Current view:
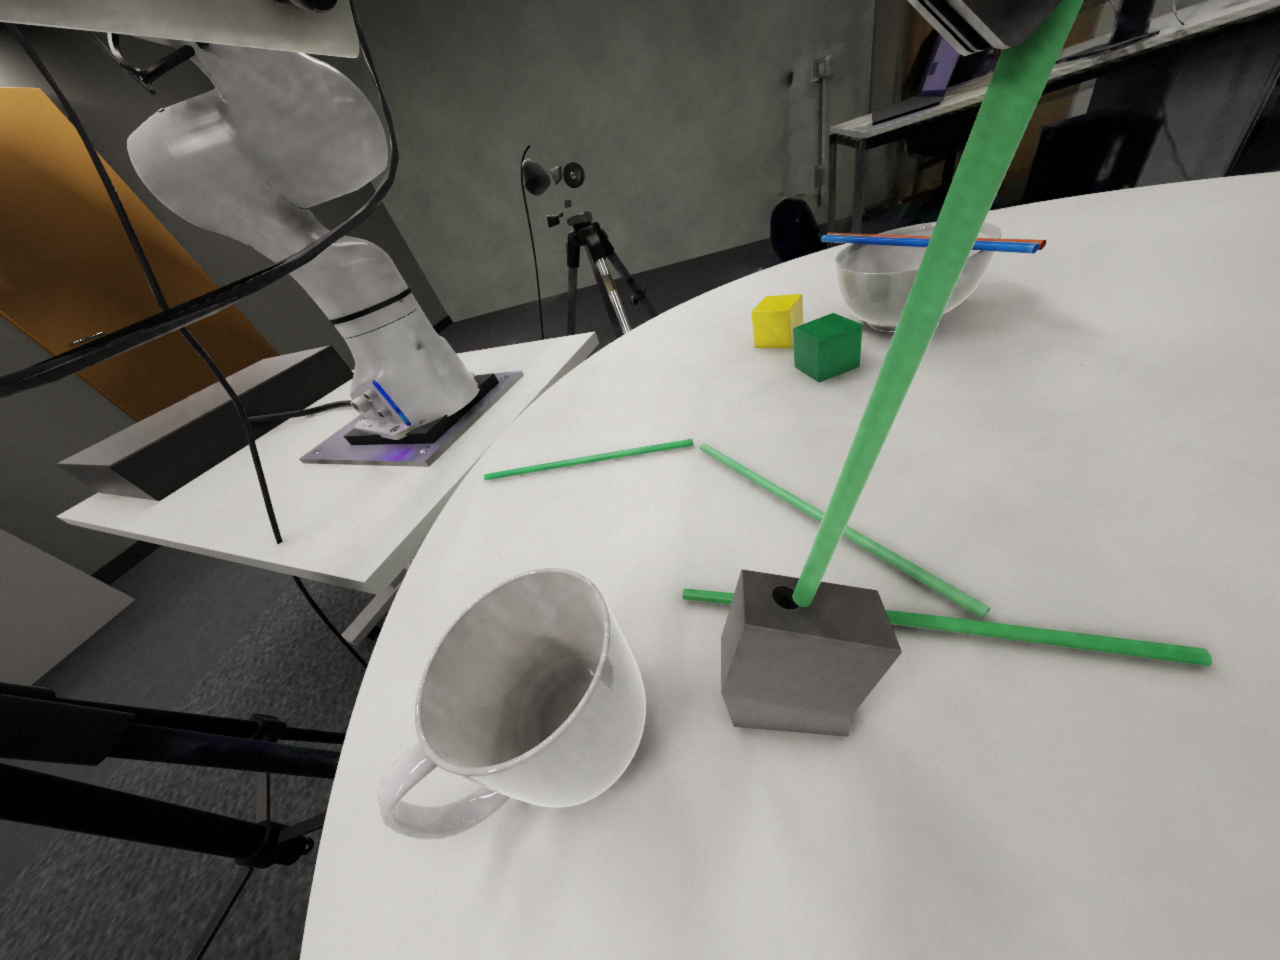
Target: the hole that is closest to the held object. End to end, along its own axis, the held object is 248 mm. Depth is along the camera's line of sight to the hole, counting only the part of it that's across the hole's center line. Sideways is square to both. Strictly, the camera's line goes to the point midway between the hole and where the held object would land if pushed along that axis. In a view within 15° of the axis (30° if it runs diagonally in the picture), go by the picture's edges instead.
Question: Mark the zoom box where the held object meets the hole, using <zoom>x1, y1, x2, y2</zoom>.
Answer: <zoom>740, 540, 850, 650</zoom>
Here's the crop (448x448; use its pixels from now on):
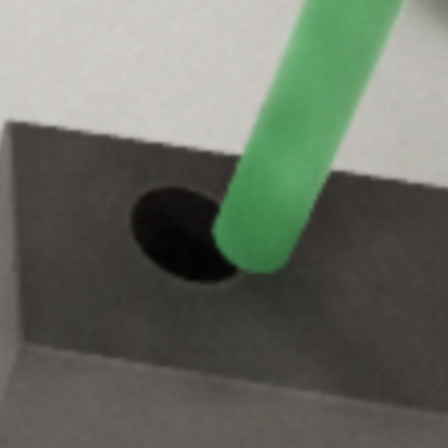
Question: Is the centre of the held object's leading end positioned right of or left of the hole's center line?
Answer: right
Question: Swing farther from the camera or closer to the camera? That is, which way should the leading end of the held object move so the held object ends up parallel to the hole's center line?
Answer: closer
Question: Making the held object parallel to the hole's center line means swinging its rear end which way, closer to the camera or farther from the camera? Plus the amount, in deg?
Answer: farther, 8°
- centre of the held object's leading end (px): (252, 238)
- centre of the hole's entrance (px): (188, 234)
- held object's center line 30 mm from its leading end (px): (326, 61)
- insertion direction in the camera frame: [-0.05, 0.81, 0.59]
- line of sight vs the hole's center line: 43°
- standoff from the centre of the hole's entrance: 1 mm
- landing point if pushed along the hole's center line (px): (248, 248)
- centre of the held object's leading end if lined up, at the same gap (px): (192, 224)
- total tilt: 8°
